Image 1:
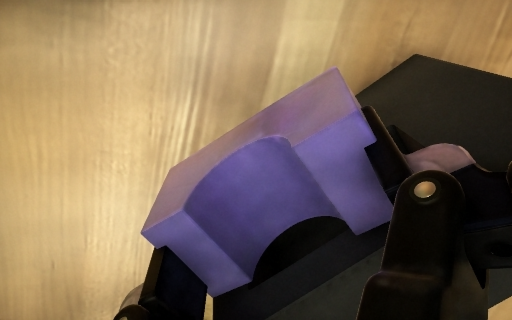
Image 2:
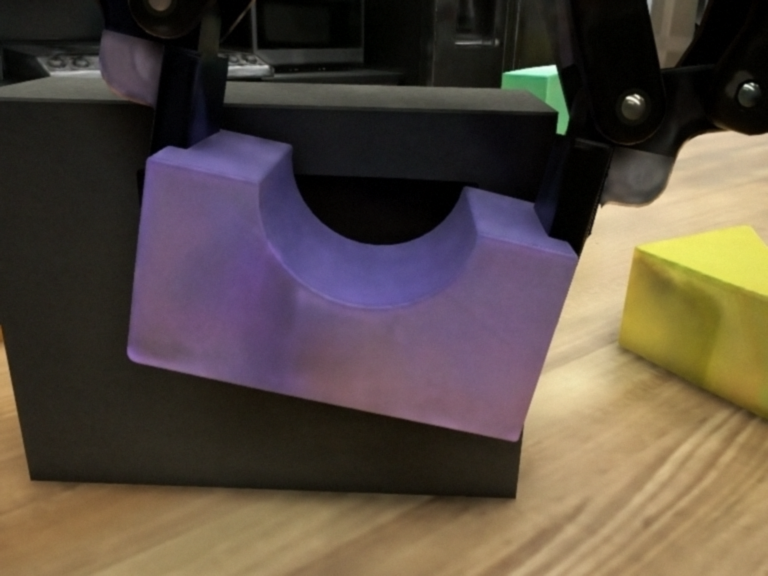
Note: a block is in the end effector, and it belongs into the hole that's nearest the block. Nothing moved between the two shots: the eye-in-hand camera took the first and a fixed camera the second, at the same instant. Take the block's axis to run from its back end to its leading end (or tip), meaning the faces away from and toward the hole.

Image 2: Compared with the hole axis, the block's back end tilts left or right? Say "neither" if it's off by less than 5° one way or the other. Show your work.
Leading end at [356, 247]
30 mm back along its center line: [343, 295]
If it were straight, that would be at [345, 297]
The difference has a component of 2.8 px left
At about 5.32 px/mm, that's 2.8 / 5.32 = 0.5 mm
Its back end leans asin(0.5 / 30) = 1° that way, so its leading end points right
Answer: neither
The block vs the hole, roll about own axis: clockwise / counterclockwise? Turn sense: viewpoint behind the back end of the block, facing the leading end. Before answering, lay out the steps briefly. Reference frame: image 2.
Across its leading end, its midline runs from [192, 211] to [517, 283]
Matched to the hole, that would run from [191, 241] to [523, 253]
So it's rolled about 11° clockwise
Answer: clockwise
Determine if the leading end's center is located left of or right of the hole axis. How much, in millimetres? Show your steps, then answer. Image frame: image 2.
Leading end at [356, 247], hole at [307, 259]
Gap along the axis ≈ 2.0 mm
Pushed straight in, it lands at [356, 244]
Its miss has a component of 43.1 px right
Scale that way ≈ 4.34 px/mm
Offset = 43.1 / 4.34 = 9.9 mm
Answer: right, 9.9 mm
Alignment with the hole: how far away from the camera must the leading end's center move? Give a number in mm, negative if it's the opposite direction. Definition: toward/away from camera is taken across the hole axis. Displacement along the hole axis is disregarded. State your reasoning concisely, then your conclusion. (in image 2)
Image 2: leading end at [356, 247], hole at [307, 259]
Image 1: leading end at [300, 219], hole at [326, 200]
Let g be the gap along the axis, d the offset away from image 2's camera, and s the offset to the right in image 2
s ≈ 9.9 mm
In image 2 it looks -6.5 mm out along the axis: 0.36 g + 0.93 d - 0.08 s = -6.5
In image 1 it looks -0.1 mm out along the axis: 0.83 g + 0.53 d + 0.19 s = -0.1
Solving: g = 2.0 mm, d = -6.9 mm
Answer: +6.9
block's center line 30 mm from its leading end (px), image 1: [254, 160]
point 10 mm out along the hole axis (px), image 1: [312, 181]
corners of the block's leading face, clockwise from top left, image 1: [224, 226], [383, 143], [420, 209], [211, 301]
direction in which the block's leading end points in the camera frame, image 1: [0.57, 0.72, 0.40]
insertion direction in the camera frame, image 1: [0.58, 0.72, 0.38]
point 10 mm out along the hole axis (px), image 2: [301, 274]
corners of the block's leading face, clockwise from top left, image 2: [202, 124], [543, 200], [494, 358], [182, 291]
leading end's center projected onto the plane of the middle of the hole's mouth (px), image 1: [303, 223]
